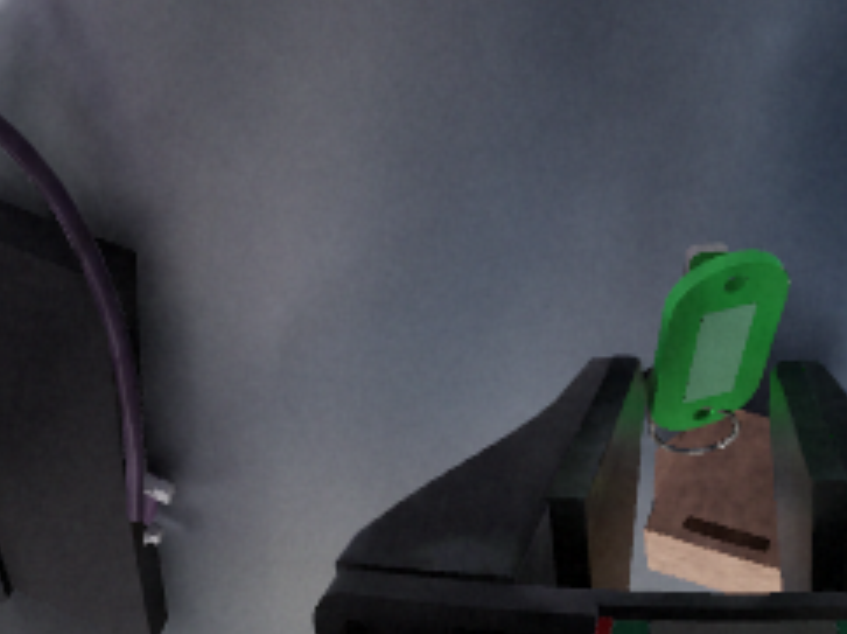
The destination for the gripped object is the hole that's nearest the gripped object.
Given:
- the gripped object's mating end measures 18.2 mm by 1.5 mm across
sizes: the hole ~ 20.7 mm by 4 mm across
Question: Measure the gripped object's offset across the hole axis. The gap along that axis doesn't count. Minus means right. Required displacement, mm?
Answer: -7.8 mm
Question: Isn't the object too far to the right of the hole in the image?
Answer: No
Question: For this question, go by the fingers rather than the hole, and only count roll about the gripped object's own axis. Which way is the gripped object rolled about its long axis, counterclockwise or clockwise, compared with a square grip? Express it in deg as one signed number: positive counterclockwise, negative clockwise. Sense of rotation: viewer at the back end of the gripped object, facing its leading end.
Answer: 4
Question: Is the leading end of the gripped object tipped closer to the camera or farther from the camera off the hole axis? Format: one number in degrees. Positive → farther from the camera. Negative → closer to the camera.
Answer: -1
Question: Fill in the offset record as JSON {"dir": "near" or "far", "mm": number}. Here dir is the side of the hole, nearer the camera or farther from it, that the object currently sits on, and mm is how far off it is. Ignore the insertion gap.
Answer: {"dir": "far", "mm": 4.5}
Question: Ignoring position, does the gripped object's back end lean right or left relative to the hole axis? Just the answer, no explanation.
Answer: right
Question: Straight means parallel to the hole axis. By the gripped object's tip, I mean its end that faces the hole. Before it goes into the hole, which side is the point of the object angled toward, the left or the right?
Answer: It's angled toward the left.
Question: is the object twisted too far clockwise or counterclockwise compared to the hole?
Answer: counterclockwise
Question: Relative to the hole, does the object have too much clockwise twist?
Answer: No.
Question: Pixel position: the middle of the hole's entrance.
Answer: [726, 534]
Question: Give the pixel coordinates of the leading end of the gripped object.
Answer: [689, 453]
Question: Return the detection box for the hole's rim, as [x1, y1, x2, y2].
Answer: [683, 516, 769, 551]
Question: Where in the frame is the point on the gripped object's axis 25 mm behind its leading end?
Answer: [704, 386]
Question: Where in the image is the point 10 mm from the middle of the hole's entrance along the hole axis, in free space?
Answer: [726, 516]
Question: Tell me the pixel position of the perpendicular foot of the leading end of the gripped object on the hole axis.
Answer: [728, 472]
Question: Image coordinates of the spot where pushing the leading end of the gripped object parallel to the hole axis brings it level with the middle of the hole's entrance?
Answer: [692, 517]
